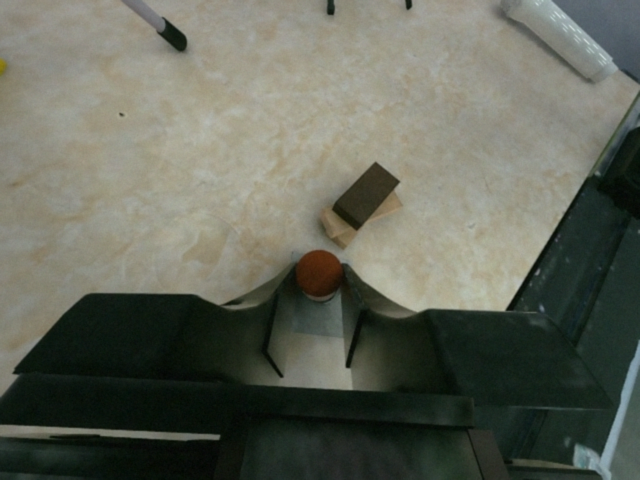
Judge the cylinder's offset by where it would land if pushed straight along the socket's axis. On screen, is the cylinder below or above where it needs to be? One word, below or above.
above

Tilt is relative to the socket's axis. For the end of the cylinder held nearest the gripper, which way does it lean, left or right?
left

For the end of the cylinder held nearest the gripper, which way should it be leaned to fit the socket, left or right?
right

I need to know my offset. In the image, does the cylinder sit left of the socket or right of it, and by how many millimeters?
Left of it, 4.3 mm

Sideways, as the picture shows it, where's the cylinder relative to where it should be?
Too far left

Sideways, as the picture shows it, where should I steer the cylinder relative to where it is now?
Further right

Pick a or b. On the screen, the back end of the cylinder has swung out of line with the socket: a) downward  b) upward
b

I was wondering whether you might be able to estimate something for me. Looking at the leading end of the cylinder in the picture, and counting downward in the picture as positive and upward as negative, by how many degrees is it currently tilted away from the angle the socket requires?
+4°
